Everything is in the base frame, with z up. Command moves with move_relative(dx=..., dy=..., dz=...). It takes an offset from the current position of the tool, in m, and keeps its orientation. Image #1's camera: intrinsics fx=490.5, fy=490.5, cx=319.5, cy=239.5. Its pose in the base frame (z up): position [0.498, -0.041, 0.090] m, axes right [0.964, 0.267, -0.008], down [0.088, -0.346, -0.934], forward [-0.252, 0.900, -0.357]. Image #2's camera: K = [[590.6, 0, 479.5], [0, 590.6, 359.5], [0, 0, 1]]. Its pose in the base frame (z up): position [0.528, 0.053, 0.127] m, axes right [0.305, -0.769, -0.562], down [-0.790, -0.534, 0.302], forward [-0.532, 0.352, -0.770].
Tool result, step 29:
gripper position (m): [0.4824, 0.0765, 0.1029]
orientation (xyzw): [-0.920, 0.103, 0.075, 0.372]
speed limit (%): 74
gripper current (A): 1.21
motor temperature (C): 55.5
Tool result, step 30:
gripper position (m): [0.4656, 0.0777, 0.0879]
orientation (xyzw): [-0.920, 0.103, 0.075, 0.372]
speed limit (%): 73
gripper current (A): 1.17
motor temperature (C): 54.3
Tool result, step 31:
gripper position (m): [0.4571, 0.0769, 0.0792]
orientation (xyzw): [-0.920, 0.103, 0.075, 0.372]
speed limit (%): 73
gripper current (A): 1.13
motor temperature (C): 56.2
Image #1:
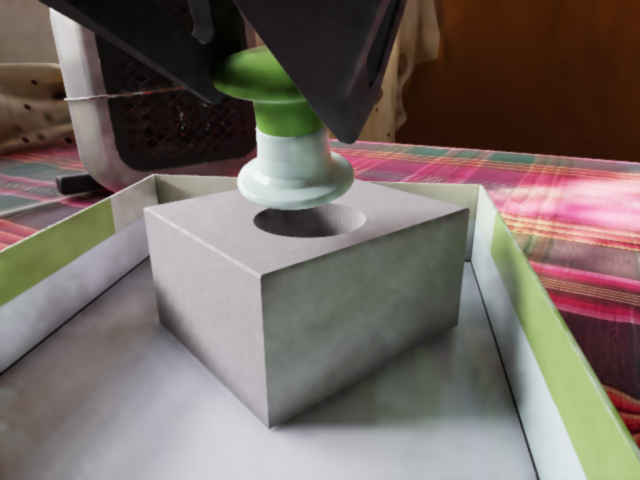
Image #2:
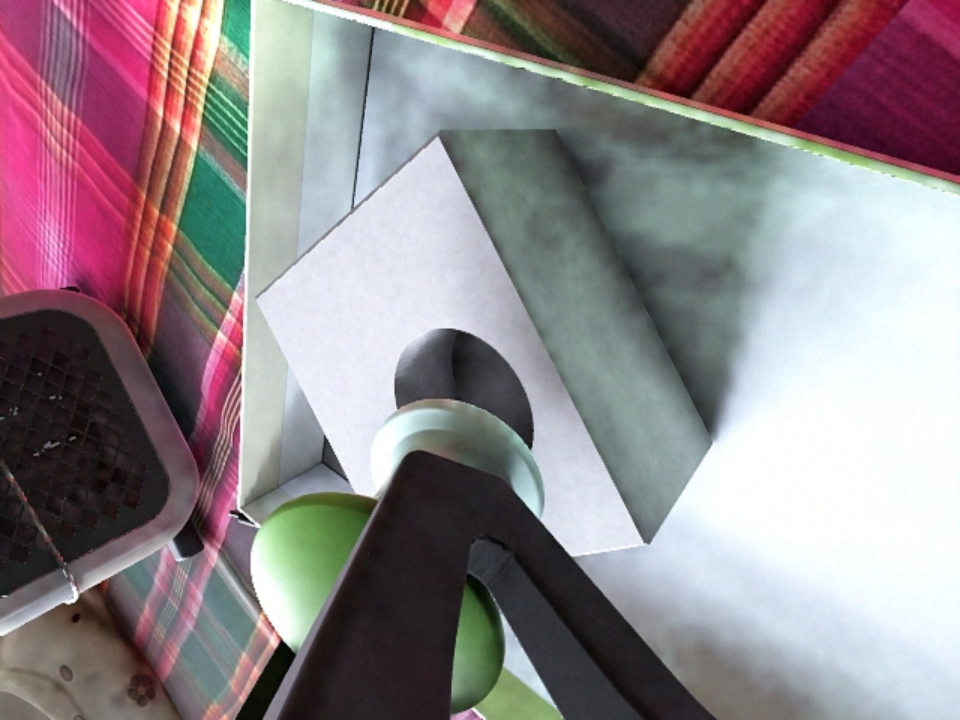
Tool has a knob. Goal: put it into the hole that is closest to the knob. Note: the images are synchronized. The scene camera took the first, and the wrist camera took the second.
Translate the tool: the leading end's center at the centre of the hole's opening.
move_relative(dx=0.0003, dy=0.0106, dz=-0.0140)
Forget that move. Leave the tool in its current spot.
move_relative(dx=0.0000, dy=0.0000, dz=0.0000)
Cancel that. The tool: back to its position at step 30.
move_relative(dx=0.0085, dy=0.0008, dz=0.0087)
